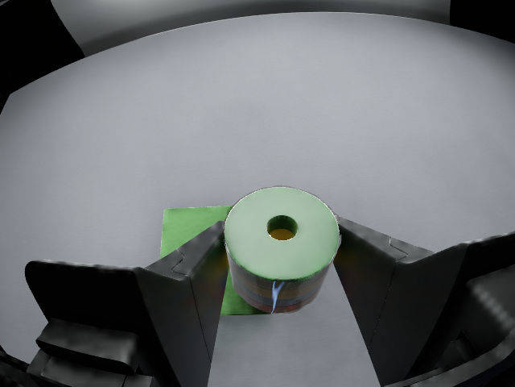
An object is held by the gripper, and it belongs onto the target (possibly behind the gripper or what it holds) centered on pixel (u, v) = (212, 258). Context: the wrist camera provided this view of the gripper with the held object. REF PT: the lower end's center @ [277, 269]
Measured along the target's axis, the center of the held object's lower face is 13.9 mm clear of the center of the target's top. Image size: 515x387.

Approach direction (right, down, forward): [0.04, 0.43, 0.90]
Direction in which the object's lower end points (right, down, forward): [0.02, 0.70, 0.72]
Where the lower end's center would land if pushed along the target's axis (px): [276, 273]
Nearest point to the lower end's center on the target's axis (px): [206, 252]
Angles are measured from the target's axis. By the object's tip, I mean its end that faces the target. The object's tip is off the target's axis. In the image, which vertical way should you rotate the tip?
Up
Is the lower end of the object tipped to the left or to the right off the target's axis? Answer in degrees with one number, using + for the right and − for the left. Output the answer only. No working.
-1
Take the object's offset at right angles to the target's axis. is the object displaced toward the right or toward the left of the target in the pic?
toward the right
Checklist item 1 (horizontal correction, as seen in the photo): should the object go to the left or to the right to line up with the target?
Left
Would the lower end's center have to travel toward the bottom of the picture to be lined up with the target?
No
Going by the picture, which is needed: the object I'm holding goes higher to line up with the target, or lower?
higher
